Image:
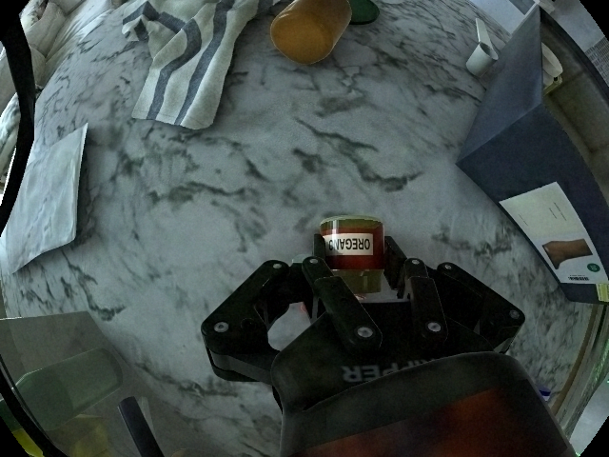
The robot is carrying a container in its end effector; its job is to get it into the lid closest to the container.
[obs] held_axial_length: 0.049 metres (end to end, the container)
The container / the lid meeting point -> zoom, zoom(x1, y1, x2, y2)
zoom(260, 190, 410, 340)
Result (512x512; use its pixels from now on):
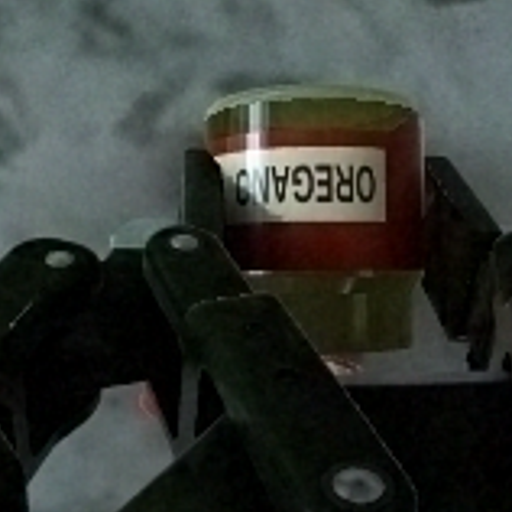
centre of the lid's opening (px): [258, 356]
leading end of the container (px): [313, 346]
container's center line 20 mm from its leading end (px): [313, 246]
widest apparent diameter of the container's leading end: 200 px
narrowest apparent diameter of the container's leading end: 16 px
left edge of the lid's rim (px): [158, 342]
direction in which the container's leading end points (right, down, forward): [-0.01, 0.98, -0.18]
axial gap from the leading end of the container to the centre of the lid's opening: 3 mm
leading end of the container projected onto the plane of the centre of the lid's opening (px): [311, 363]
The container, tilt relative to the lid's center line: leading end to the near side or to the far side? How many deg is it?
2 degrees to the near side
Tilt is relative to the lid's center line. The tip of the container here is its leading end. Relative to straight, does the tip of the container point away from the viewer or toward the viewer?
toward
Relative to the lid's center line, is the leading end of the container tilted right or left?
right
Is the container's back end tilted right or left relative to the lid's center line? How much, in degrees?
7 degrees left
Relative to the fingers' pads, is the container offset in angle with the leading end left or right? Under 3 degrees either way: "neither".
neither
